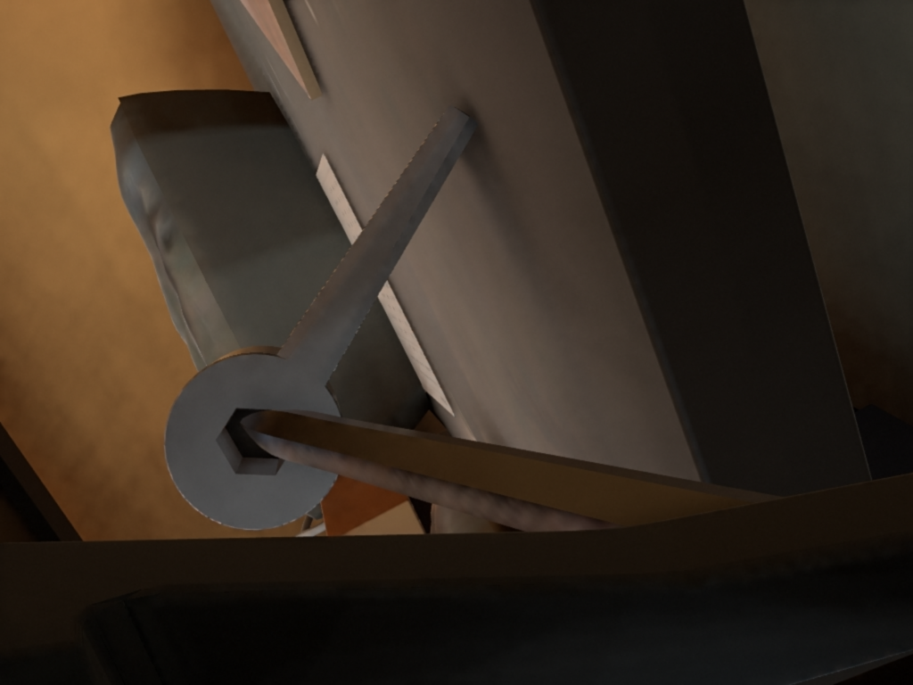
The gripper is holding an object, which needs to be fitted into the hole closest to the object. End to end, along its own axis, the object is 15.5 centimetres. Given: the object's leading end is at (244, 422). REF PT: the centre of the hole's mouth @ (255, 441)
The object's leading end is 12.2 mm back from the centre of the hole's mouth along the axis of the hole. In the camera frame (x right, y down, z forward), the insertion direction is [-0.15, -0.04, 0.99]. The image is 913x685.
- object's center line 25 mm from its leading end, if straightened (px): (233, 442)
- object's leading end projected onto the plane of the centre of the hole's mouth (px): (248, 414)

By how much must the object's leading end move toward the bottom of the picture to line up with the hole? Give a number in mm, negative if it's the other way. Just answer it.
5
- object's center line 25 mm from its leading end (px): (301, 436)
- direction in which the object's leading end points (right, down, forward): [-0.53, -0.01, 0.84]
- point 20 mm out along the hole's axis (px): (249, 458)

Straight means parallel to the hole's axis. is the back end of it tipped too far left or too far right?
right
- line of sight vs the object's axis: 21 degrees

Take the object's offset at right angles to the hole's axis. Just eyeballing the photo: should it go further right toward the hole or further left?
It should go further right.

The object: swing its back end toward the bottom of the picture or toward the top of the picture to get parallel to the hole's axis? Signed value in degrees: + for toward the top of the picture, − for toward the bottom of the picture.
-1

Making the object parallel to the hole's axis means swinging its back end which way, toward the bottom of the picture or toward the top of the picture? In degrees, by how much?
down, 1 degree
